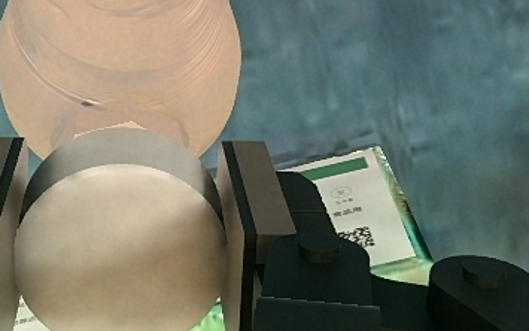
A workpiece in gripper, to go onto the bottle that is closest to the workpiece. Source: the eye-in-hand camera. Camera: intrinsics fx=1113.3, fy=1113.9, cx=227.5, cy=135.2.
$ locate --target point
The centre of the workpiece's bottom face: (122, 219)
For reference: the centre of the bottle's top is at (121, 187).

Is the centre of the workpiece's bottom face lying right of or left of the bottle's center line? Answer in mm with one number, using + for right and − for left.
0.1
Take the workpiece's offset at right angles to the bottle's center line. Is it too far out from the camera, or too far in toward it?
Too far in toward the camera, 5.4 mm.
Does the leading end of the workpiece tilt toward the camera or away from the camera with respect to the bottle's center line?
Away
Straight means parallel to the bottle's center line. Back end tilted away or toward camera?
toward
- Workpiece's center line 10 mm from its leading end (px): (121, 251)
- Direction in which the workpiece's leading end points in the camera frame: [-0.08, -0.39, 0.92]
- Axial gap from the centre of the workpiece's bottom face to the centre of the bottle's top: 20.9 mm
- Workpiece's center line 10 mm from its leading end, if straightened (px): (122, 253)
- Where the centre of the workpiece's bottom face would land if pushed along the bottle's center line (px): (121, 159)
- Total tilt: 2°
